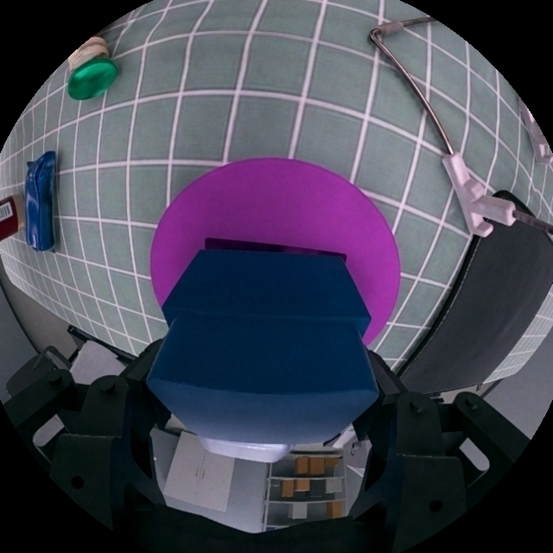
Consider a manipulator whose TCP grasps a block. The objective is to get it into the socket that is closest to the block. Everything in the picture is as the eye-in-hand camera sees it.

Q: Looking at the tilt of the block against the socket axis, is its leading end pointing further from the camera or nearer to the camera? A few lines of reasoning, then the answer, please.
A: Leading end at x=267, y=308
50 mm back along its center line: x=262, y=402
If it were straight, that would be at x=252, y=398
The difference has a component of 3.8 px further from the camera
At about 1.22 px/mm, that's 3.8 / 1.22 = 3.1 mm
Its rear end leans asin(3.1 / 50) = 4° that way, so its leading end points nearer to the camera
Final answer: nearer
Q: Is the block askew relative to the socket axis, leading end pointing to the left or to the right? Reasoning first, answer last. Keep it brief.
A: Leading end at x=267, y=308
50 mm back along its center line: x=262, y=402
If it were straight, that would be at x=252, y=398
The difference has a component of 10.6 px to the right
At about 2.96 px/mm, that's 10.6 / 2.96 = 3.6 mm
Its rear end leans asin(3.6 / 50) = 4° that way, so its leading end points to the left
Final answer: left
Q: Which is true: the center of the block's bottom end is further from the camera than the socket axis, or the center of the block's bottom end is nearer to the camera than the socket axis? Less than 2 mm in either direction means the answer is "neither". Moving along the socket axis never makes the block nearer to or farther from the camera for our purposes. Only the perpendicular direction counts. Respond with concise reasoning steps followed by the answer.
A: Leading end at x=267, y=308, socket at x=269, y=304
Gap along the axis ≈ 4.6 mm
Pushed straight in, it lands at x=268, y=302
Its miss has a component of 1.5 px nearer to the camera
Scale that way ≈ 1.52 px/mm
Offset = 1.5 / 1.52 = 1.0 mm
Final answer: neither
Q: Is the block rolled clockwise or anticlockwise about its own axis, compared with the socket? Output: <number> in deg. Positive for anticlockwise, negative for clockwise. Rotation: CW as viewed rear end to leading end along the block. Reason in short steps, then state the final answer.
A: Across its leading end, its midline runs from x=206, y=304 to x=328, y=310
Matched to the socket, that would run from x=206, y=302 to x=328, y=312
So it's rolled about 2° anticlockwise
Final answer: +2
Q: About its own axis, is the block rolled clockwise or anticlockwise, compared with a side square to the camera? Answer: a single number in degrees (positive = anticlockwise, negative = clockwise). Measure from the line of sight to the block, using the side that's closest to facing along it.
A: +1
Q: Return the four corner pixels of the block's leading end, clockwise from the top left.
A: x=198, y=248, x=342, y=256, x=317, y=347, x=215, y=342
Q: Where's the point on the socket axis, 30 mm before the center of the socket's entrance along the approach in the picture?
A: x=262, y=347
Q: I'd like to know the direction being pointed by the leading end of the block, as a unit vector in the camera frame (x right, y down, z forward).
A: [0.01, -0.55, 0.84]
